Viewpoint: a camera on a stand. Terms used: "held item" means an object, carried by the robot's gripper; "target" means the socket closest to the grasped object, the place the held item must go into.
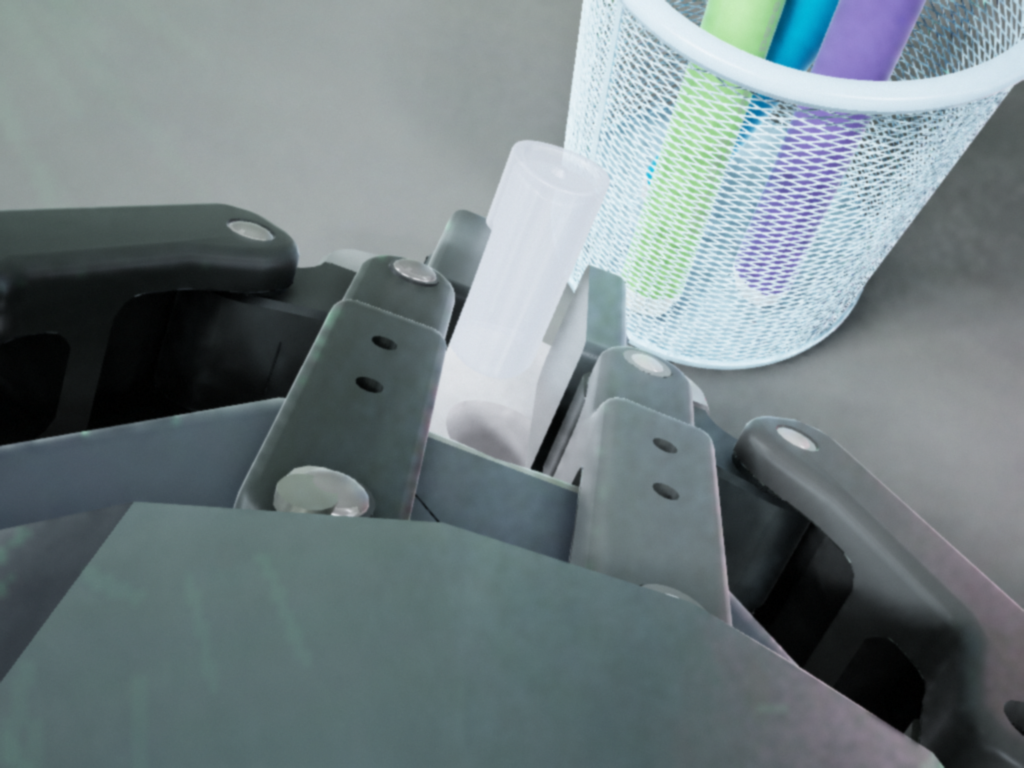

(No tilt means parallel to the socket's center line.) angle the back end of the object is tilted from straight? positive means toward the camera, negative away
-8.2°

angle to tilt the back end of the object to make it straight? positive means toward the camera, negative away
+8.2°

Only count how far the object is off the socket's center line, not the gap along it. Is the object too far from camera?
Yes

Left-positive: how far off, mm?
6.8 mm

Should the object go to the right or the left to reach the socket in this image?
The right
